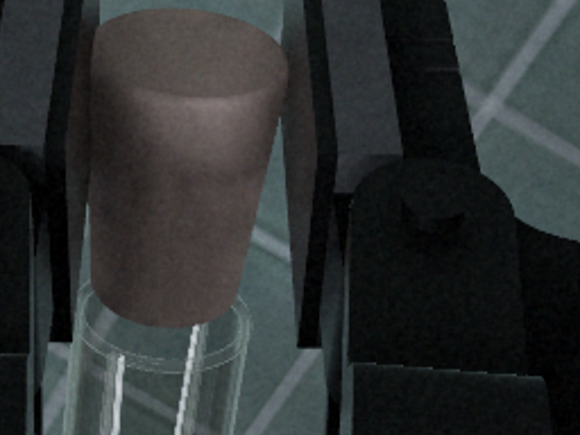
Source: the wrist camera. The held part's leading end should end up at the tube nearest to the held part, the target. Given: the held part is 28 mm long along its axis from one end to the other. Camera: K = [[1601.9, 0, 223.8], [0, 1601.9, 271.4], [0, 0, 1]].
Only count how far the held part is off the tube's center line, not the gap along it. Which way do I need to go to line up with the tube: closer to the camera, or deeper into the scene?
Deeper into the scene.
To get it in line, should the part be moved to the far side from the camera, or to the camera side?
To the far side from the camera, 1.7 mm.
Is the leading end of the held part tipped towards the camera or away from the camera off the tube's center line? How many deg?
Away, 3°
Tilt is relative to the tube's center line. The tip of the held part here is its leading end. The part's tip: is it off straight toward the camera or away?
Away, by 3°.
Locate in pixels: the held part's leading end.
(164, 286)
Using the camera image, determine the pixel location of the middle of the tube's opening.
(162, 311)
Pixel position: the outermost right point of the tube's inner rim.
(241, 321)
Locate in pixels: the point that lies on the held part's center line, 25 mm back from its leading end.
(186, 74)
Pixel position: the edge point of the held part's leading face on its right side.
(238, 294)
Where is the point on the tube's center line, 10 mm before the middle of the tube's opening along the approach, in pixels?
(172, 231)
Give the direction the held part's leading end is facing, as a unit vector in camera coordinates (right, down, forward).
[-0.11, 0.82, 0.57]
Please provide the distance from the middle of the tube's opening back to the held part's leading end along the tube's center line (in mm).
4.3 mm
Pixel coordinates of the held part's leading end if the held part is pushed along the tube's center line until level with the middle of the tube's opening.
(159, 320)
